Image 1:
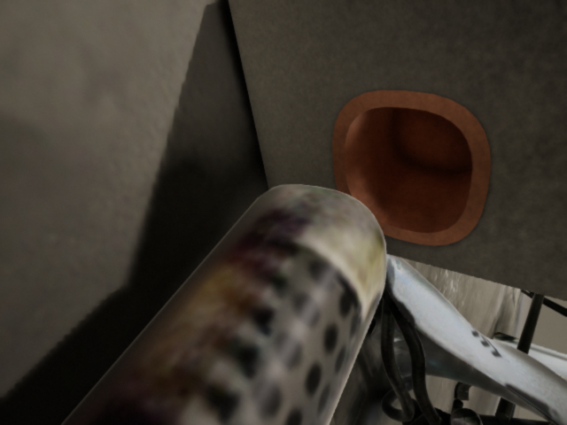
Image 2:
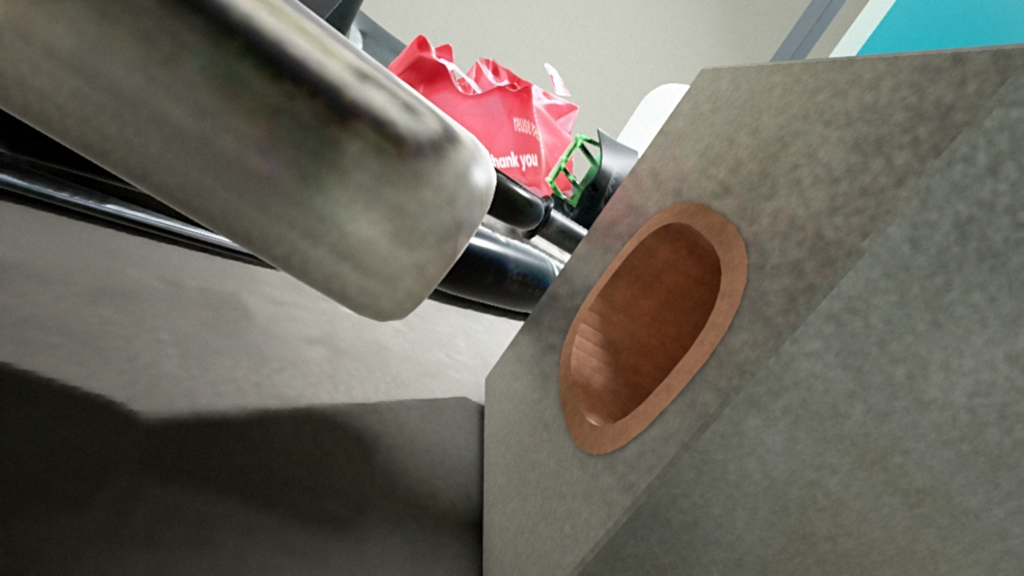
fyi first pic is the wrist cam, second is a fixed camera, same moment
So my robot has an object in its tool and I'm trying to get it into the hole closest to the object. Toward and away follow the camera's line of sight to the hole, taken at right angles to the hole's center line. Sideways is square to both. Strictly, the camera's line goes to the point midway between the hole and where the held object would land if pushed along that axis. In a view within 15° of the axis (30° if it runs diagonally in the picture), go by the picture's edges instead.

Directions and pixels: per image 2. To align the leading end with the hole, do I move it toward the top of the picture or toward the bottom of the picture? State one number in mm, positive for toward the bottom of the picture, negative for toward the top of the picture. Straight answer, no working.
-5.0
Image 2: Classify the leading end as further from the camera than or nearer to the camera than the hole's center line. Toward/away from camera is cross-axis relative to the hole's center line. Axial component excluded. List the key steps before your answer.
Image 2: leading end at (450, 243), hole at (633, 316)
Image 1: leading end at (327, 235), hole at (402, 174)
Let g be the gap along the axis, d the offset away from image 2's camera, and s the offset downward in image 2
s ≈ 5.0 mm
In image 2 it looks 30.6 mm out along the axis: 0.9 g + 0.44 d - 0.01 s = 30.6
In image 1 it looks 21.0 mm out along the axis: 0.57 g - 0.56 d + 0.6 s = 21.0
Solving: g = 33.2 mm, d = 1.7 mm
So: Further
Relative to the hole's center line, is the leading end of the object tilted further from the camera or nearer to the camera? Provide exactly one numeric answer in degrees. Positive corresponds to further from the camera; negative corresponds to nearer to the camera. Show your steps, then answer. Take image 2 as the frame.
Leading end at (450, 243)
50 mm back along its center line: (136, 32)
If it were straight, that would be at (138, 62)
The difference has a component of 17.9 px nearer to the camera
At about 4.43 px/mm, that's 17.9 / 4.43 = 4.0 mm
Its back end leans asin(4.0 / 50) = 5° that way, so its leading end points further from the camera
So: 5
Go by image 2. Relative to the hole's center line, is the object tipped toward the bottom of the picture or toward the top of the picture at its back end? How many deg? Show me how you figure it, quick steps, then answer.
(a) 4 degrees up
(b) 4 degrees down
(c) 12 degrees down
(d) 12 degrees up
Leading end at (450, 243)
50 mm back along its center line: (136, 32)
If it were straight, that would be at (138, 62)
The difference has a component of 25.5 px toward the top of the picture
At about 7.38 px/mm, that's 25.5 / 7.38 = 3.5 mm
Its back end leans asin(3.5 / 50) = 4° that way, so its leading end points toward the bottom of the picture
So: a
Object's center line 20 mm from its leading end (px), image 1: (286, 300)
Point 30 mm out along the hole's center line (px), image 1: (354, 235)
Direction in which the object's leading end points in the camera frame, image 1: [0.47, -0.60, 0.65]
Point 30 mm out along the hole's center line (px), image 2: (484, 227)
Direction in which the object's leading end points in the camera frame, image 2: [0.79, 0.53, 0.31]
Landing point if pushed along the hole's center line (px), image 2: (614, 338)
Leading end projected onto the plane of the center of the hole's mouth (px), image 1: (383, 169)
